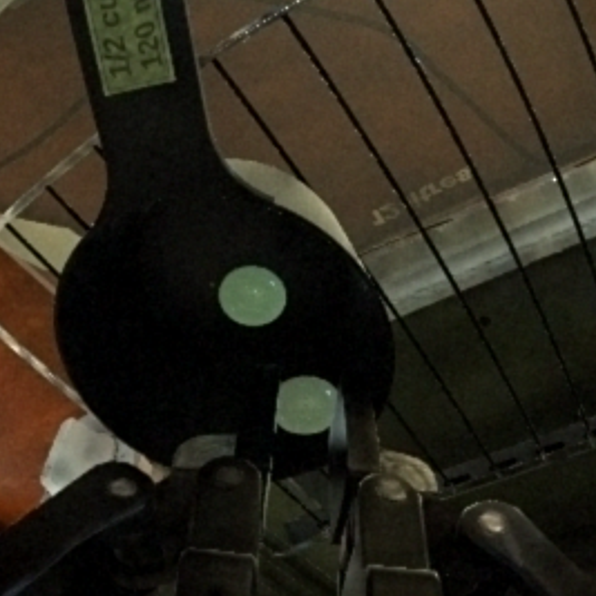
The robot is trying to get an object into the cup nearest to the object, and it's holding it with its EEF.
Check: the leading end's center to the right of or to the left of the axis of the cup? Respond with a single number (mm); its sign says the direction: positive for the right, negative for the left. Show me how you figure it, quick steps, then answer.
Leading end at (305, 396), cup at (222, 365)
Gap along the axis ≈ 1.8 mm
Pushed straight in, it lands at (306, 391)
Its miss has a component of 86.2 px to the right
Scale that way ≈ 4.13 px/mm
Offset = 86.2 / 4.13 = 20.9 mm
Answer: 20.9
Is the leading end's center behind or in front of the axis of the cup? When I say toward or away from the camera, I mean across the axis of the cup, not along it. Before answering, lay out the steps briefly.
Leading end at (305, 396), cup at (222, 365)
Gap along the axis ≈ 1.8 mm
Pushed straight in, it lands at (306, 391)
Its miss has a component of 14.3 px away from the viewer
Scale that way ≈ 2.97 px/mm
Offset = 14.3 / 2.97 = 4.8 mm
Answer: behind
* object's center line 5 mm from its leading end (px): (305, 411)
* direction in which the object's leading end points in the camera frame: [0.00, -0.75, 0.67]
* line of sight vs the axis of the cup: 44 degrees
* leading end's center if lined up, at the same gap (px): (221, 371)
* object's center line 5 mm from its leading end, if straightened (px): (305, 411)
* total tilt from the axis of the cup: 1 degree
